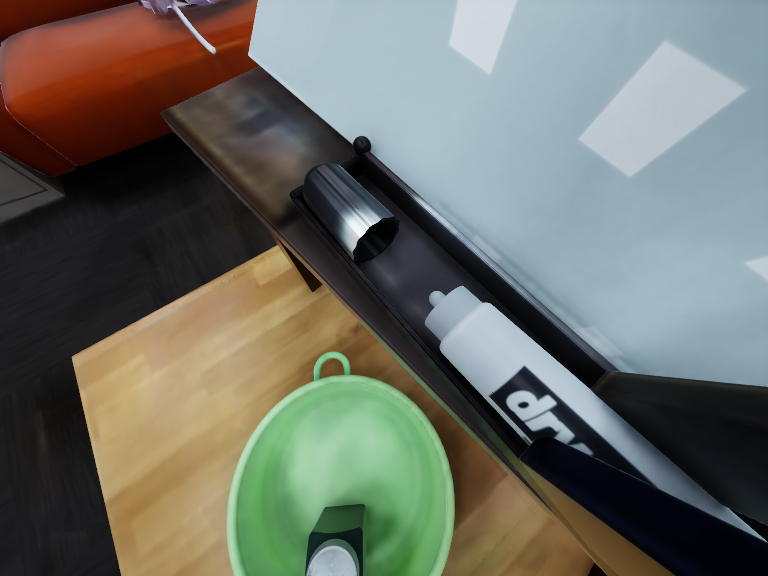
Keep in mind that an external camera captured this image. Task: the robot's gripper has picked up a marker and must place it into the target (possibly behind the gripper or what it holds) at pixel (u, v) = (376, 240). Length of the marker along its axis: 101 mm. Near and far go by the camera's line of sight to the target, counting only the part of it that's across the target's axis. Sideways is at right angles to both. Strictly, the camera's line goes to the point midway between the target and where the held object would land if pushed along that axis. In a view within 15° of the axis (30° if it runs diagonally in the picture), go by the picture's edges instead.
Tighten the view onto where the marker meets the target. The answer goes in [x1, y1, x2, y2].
[280, 130, 620, 470]
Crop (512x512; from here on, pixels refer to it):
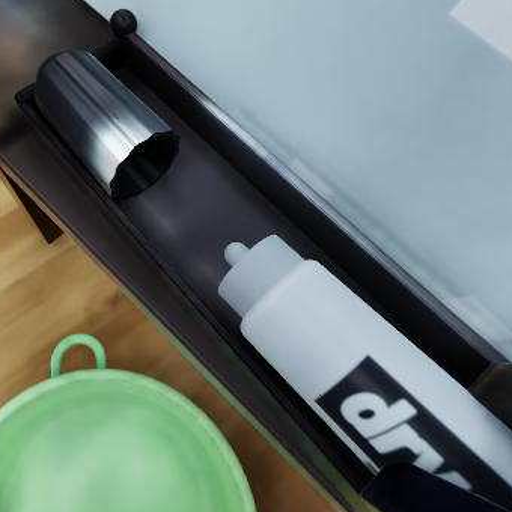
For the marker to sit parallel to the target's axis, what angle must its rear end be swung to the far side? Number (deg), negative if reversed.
5.8
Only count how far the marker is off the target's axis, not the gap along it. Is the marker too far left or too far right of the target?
right
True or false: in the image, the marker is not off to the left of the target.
True
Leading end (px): (227, 246)
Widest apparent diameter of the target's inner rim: 77 px
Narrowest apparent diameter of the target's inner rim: 35 px
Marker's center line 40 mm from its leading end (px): (426, 435)
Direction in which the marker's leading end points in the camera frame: [-0.63, -0.66, 0.41]
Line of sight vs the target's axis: 63.4°
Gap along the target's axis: 23.7 mm
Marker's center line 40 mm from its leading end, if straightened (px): (409, 435)
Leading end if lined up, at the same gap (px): (225, 250)
